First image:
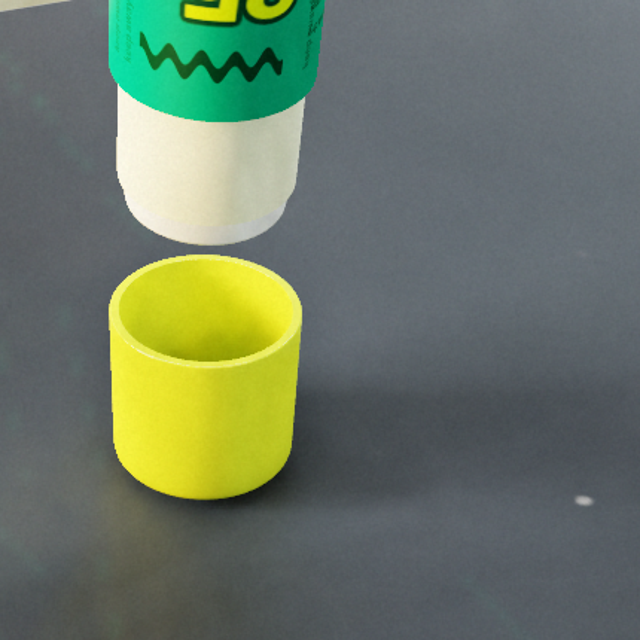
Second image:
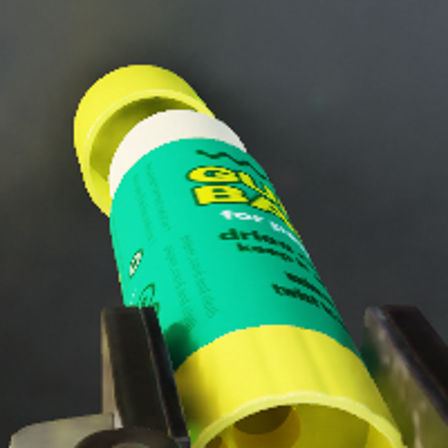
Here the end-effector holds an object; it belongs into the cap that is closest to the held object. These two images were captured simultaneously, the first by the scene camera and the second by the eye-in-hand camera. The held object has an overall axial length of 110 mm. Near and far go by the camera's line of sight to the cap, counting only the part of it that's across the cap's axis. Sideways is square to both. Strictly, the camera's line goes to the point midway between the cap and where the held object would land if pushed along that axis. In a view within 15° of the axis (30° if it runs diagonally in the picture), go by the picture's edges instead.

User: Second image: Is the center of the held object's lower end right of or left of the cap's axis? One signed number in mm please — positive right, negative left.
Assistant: 3.1

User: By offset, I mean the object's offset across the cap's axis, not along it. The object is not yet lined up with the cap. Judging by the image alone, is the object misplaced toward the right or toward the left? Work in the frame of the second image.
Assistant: Toward the right

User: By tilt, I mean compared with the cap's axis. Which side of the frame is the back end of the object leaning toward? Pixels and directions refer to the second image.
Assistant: Left

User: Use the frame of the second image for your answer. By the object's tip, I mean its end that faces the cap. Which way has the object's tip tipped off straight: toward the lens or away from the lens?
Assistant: Toward the lens, by 4°.

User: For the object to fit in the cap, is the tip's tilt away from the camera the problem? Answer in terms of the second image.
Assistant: No

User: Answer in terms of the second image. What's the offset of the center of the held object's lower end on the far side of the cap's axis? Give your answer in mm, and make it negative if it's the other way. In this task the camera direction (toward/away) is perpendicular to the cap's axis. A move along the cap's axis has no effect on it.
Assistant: -2.2

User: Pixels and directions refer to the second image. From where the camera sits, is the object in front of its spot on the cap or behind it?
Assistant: in front
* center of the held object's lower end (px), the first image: x=205, y=197
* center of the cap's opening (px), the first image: x=205, y=308
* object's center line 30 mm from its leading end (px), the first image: x=215, y=22
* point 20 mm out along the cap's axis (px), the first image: x=208, y=200
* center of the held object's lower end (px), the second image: x=176, y=169
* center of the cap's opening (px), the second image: x=155, y=161
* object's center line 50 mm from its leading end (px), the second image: x=215, y=280
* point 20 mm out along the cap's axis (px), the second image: x=168, y=188
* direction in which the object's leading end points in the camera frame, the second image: [-0.07, -0.38, 0.92]
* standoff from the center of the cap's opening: 18.2 mm
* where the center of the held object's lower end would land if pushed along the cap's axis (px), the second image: x=163, y=145
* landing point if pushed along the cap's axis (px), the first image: x=203, y=294

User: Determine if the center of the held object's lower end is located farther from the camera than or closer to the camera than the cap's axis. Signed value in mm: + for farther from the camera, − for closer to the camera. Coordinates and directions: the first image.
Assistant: 3.8

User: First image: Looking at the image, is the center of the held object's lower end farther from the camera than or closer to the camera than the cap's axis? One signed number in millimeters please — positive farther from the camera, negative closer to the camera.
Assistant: 3.8
